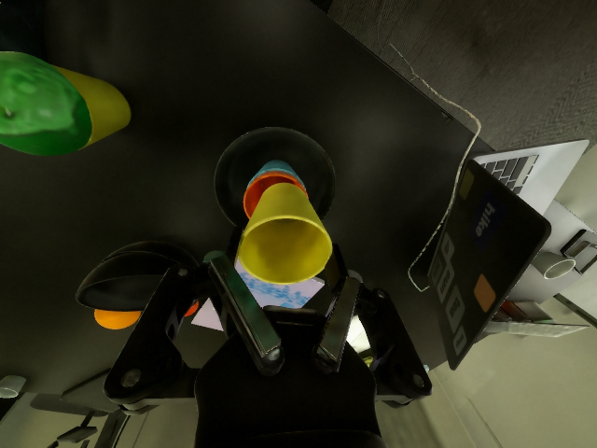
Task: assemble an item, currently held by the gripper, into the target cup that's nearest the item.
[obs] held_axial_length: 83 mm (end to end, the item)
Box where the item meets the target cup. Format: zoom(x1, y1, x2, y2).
zoom(200, 150, 350, 300)
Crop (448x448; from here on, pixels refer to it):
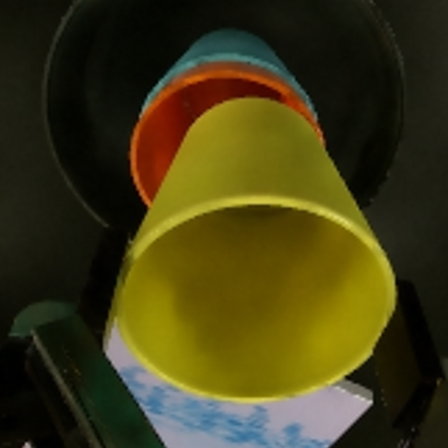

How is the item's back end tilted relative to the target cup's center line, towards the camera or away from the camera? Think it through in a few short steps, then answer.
If it were straight, the item would be seen about 27° from end-on
It's seen about 30° from end-on
Its back end leans 30 - 27 = 3° away from the camera, so its leading end points towards the camera
Final answer: Away

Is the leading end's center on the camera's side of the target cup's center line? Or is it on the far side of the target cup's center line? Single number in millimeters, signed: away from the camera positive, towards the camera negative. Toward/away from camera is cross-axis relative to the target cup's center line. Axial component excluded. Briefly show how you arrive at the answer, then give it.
Leading end at [252, 161], target cup at [229, 166]
Gap along the axis ≈ 5.2 mm
Pushed straight in, it lands at [251, 155]
Its miss has a component of 11.4 px towards the camera
Scale that way ≈ 2.26 px/mm
Offset = 11.4 / 2.26 = 5.0 mm
Final answer: -5.0

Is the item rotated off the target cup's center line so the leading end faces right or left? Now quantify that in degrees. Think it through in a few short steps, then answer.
Leading end at [252, 161]
50 mm back along its center line: [254, 240]
If it were straight, that would be at [255, 232]
The difference has a component of 0.6 px left
At about 3.12 px/mm, that's 0.6 / 3.12 = 0.2 mm
Its back end leans asin(0.2 / 50) = 0° that way
Final answer: 0°
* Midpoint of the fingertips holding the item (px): [258, 259]
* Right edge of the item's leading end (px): [321, 161]
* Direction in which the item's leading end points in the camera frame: [-0.08, -0.59, 0.80]
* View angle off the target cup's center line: 27°
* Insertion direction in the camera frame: [-0.08, -0.54, 0.84]
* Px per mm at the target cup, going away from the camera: 2.2
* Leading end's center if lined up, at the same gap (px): [229, 172]
